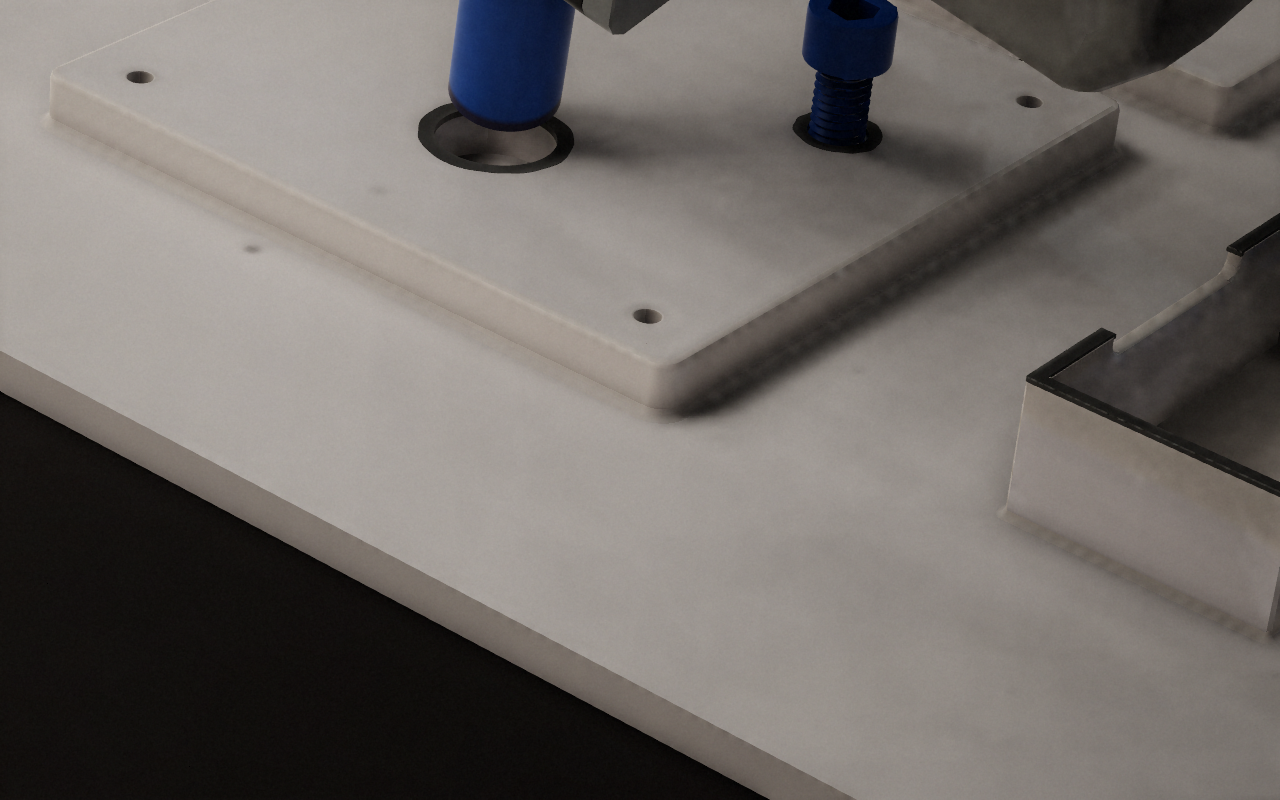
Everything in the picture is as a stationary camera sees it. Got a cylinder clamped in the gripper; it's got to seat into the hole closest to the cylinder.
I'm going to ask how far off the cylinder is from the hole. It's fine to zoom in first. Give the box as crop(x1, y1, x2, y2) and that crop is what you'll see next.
crop(340, 0, 570, 230)
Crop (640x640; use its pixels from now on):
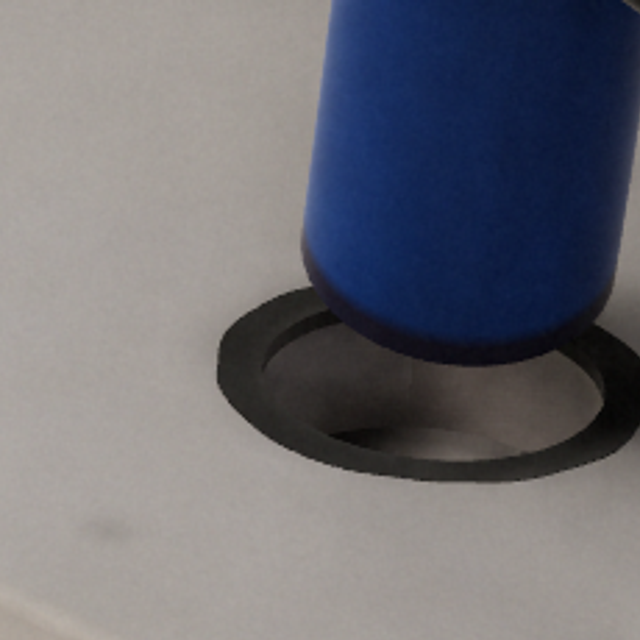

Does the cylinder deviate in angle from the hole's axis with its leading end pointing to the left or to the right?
left

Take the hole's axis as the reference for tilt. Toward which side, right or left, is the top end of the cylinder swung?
right

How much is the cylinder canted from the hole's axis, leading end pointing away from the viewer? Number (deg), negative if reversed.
17

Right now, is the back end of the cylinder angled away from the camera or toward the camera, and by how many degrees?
Toward the camera, 17 degrees

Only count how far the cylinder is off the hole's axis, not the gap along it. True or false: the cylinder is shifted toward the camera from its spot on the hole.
False

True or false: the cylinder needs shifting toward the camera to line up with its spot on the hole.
True
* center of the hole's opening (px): (433, 379)
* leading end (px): (457, 260)
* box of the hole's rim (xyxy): [261, 300, 605, 460]
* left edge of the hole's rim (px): (261, 364)
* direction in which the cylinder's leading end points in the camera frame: [-0.12, 0.66, 0.74]
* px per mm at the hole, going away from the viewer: 9.3
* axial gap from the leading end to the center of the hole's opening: 5.6 mm
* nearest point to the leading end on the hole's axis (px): (442, 279)
